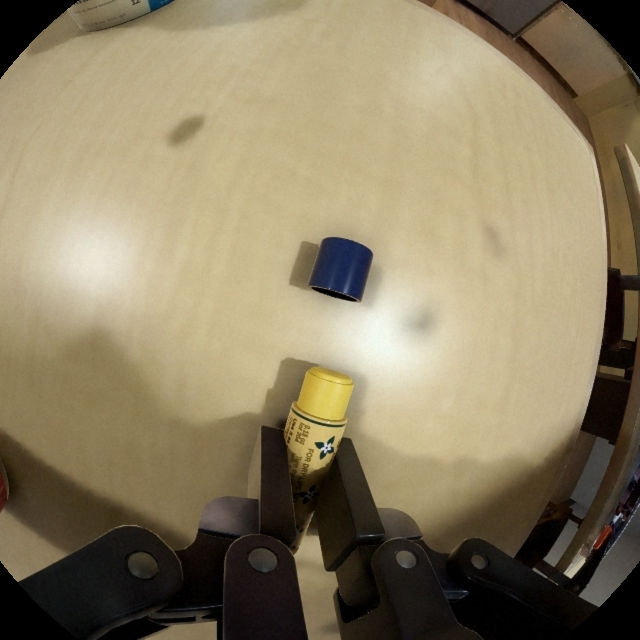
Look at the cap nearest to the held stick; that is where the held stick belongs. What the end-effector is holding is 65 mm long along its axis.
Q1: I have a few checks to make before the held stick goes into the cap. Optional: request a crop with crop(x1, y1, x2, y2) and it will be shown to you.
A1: crop(230, 270, 520, 560)
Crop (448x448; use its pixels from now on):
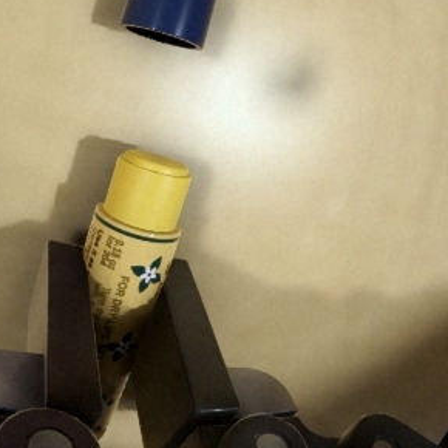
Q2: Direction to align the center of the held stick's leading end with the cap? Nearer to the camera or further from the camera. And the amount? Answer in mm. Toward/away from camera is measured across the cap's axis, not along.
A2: Unclear from this view: somewhere between 1 mm nearer and 8 mm further. I'd look again from closer, or from another side.
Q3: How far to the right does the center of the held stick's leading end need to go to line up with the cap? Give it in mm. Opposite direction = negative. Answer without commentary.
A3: -6
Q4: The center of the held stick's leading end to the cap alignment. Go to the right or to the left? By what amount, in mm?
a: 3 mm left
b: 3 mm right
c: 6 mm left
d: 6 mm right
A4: c
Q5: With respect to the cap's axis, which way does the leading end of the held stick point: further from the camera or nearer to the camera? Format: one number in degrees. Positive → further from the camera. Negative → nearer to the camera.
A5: 1
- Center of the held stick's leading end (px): (157, 158)
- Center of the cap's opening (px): (160, 37)
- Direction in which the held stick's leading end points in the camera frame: [0.28, -0.96, 0.03]
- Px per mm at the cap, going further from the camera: 0.7
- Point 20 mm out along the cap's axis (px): (129, 143)
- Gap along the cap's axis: 21 mm
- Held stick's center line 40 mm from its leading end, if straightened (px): (99, 341)
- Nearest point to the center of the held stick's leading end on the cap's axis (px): (128, 148)
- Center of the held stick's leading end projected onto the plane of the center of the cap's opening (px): (190, 45)
